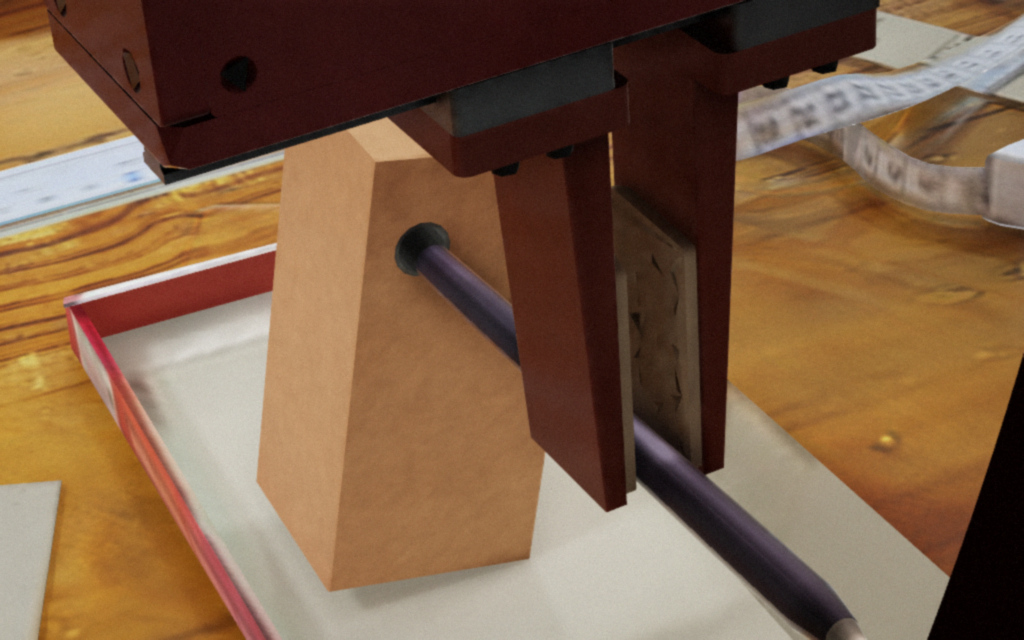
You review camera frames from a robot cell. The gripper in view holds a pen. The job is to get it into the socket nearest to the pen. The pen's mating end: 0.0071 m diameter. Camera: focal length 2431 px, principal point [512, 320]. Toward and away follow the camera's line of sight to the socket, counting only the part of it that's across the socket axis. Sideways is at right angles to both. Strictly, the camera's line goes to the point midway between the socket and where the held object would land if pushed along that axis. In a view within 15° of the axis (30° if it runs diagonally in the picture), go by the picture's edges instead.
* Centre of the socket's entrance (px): [422, 249]
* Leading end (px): [430, 259]
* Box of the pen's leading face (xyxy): [412, 242, 447, 276]
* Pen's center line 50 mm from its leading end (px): [573, 390]
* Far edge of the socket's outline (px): [436, 265]
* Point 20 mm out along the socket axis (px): [470, 303]
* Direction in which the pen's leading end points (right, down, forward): [-0.48, -0.43, 0.77]
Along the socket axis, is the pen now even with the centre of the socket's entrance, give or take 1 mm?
Yes
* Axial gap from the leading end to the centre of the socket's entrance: 0.001 m
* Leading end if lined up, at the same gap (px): [423, 250]
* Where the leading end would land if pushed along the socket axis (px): [428, 257]
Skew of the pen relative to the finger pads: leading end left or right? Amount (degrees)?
0 deg
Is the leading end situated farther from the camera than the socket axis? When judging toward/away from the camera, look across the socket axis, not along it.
Yes
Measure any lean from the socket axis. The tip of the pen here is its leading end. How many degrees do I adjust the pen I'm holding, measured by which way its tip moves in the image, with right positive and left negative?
4°
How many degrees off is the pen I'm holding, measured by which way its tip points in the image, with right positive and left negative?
-4°
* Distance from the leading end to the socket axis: 0.002 m
